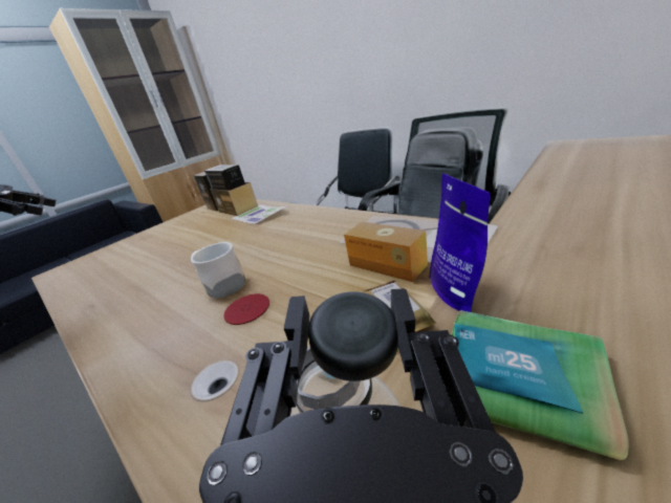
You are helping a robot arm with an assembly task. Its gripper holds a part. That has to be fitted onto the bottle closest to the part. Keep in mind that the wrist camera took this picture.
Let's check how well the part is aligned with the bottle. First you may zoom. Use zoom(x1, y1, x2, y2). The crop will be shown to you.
zoom(240, 240, 480, 480)
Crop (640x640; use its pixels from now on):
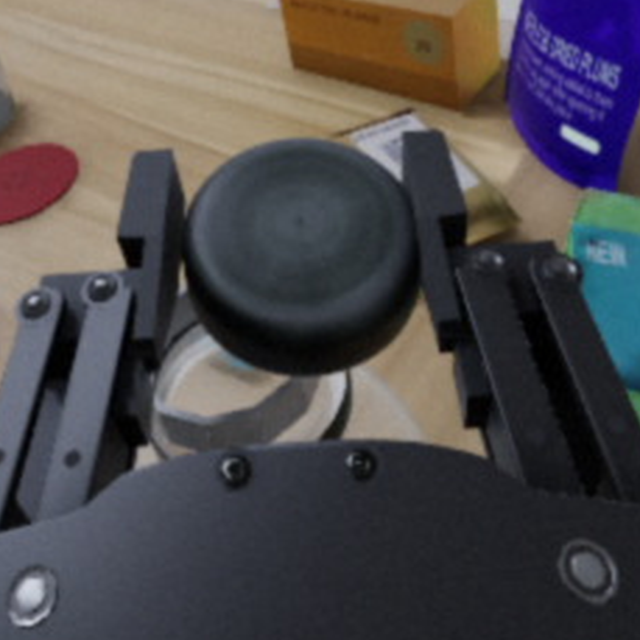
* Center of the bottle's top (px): (223, 338)
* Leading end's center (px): (302, 264)
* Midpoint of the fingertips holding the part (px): (289, 178)
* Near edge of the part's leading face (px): (335, 375)
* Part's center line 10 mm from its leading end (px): (300, 231)
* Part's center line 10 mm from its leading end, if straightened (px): (293, 221)
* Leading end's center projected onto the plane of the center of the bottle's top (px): (316, 329)

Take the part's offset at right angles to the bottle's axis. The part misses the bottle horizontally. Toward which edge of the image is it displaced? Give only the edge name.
right

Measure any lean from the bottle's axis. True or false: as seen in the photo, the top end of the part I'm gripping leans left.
False

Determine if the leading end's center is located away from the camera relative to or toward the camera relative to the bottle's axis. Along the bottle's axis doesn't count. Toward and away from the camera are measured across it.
Toward

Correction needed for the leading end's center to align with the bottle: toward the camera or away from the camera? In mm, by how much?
4.1 mm away

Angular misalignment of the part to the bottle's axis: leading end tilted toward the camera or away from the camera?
Away
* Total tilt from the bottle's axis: 14 degrees
